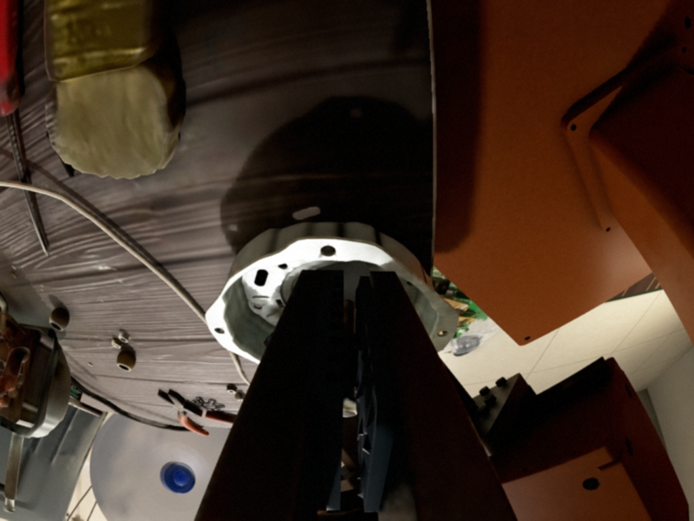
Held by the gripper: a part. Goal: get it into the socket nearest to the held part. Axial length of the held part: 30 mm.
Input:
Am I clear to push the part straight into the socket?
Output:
Not yet. Shift the part 5.4 mm left and 1.7 mm toward the camera. Then slide it straight in.
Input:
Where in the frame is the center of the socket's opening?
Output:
(328, 251)
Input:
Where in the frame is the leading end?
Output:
(346, 302)
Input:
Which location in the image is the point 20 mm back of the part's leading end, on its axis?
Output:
(346, 371)
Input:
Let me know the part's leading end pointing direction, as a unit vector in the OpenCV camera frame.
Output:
[0.01, -0.72, 0.69]
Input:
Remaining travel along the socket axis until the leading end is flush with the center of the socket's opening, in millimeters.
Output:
17.4 mm
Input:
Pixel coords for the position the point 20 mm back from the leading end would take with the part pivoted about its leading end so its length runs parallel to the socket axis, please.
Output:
(347, 371)
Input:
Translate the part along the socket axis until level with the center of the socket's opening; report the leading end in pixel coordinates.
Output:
(346, 255)
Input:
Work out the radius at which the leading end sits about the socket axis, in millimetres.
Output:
5.6
